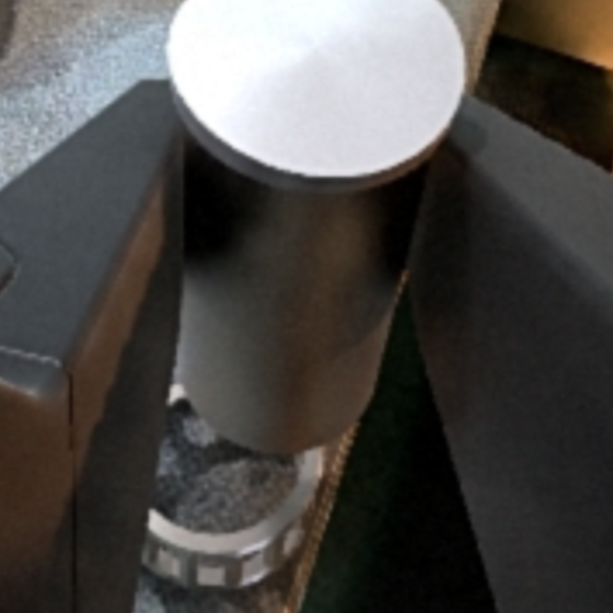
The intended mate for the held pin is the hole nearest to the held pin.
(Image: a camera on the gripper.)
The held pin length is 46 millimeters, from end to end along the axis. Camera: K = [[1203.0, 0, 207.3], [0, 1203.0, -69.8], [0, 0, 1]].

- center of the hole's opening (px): (214, 438)
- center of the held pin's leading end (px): (276, 356)
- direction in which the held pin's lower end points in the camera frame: [-0.02, 0.73, 0.68]
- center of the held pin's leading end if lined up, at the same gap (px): (219, 349)
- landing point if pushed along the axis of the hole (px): (264, 445)

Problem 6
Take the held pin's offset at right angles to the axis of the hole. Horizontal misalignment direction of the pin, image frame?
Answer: right

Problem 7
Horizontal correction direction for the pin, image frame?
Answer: left

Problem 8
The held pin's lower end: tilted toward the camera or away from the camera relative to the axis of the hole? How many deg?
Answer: 3 degrees toward

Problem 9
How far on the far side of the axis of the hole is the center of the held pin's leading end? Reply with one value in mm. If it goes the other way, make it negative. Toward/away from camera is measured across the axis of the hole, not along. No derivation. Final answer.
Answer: -0.1
